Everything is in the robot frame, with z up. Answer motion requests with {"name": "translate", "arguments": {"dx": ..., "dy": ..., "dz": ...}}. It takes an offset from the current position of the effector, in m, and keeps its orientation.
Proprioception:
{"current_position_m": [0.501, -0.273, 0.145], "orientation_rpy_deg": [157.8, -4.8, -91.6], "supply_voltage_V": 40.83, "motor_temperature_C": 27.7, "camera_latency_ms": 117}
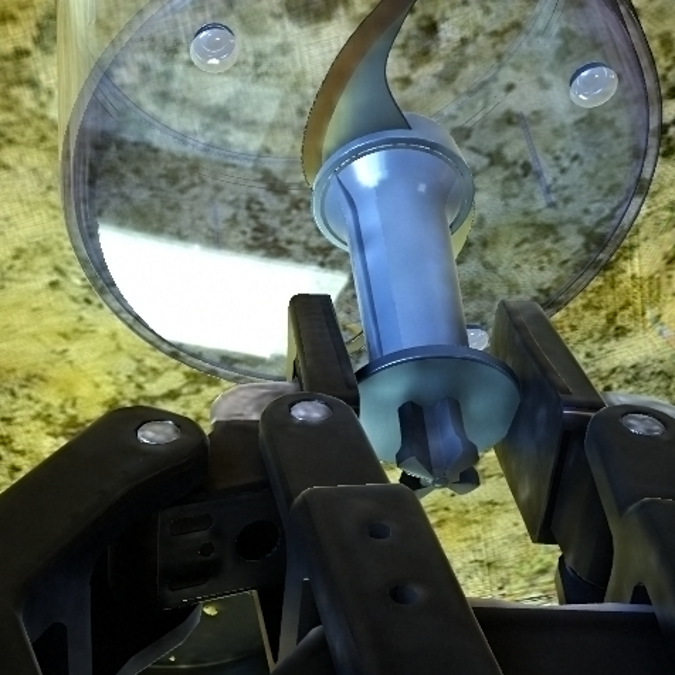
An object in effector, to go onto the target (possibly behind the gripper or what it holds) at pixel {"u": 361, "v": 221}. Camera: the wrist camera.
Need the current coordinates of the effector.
[0.501, -0.273, 0.145]
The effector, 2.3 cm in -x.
{"name": "translate", "arguments": {"dx": -0.023, "dy": 0.000, "dz": 0.000}}
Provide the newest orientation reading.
[157.8, -4.8, -91.6]
